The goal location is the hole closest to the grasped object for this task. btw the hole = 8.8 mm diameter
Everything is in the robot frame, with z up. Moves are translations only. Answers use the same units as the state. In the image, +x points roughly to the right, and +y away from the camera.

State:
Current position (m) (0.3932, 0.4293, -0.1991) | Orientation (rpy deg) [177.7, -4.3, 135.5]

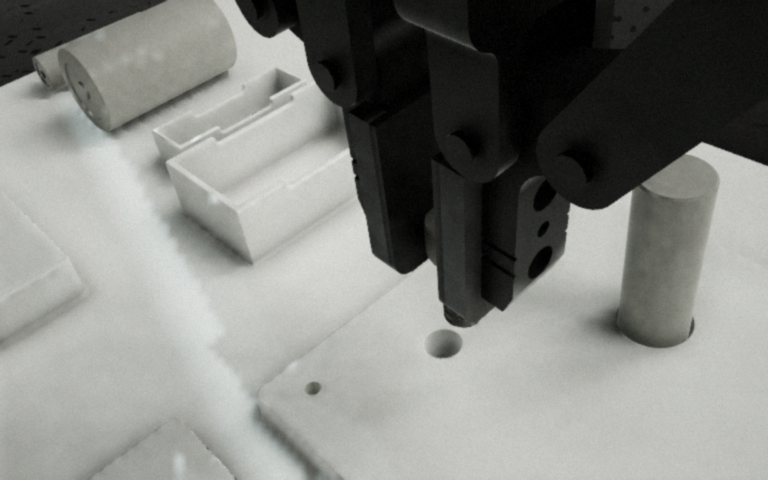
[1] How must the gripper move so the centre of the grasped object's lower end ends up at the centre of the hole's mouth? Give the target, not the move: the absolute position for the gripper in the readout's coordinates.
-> (0.3877, 0.4381, -0.2181)
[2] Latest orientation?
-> [177.7, -4.3, 135.5]
